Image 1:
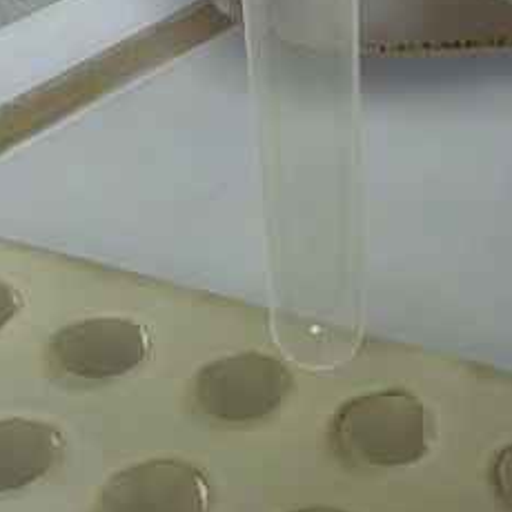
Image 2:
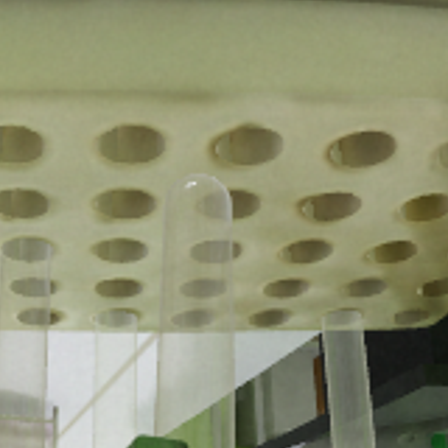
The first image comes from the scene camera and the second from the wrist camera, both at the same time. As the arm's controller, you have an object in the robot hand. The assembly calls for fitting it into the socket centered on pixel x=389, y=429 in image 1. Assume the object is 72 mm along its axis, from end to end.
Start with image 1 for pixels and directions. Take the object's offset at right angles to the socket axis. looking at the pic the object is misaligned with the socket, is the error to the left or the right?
to the left
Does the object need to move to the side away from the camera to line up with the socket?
No
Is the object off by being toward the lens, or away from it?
Away from the lens, 4.7 mm.
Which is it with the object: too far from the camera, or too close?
Too far from the camera, 4.7 mm.
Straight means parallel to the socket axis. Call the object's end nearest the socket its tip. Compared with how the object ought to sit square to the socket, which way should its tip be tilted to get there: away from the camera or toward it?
Away from the camera
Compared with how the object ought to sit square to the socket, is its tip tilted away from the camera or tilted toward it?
Toward it
